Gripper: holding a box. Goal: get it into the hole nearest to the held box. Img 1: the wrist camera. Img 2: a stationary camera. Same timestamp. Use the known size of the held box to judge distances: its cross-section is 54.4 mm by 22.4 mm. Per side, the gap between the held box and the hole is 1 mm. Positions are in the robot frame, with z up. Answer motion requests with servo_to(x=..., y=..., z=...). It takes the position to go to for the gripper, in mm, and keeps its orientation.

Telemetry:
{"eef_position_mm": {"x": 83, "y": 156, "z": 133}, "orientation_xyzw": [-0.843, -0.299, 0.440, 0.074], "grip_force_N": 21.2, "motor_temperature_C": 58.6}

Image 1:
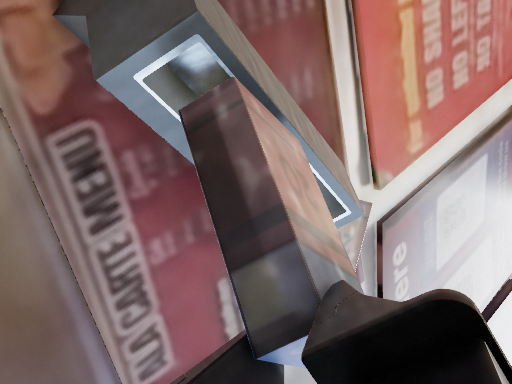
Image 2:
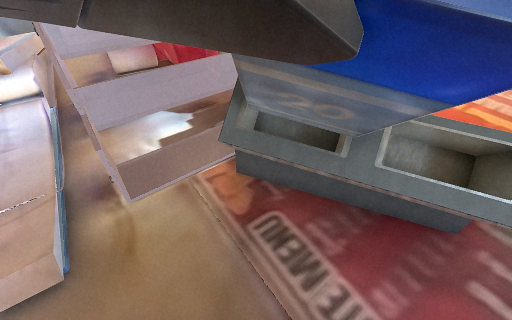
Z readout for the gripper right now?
133 mm
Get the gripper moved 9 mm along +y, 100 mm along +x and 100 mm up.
servo_to(x=183, y=165, z=233)
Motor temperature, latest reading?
58.6 C
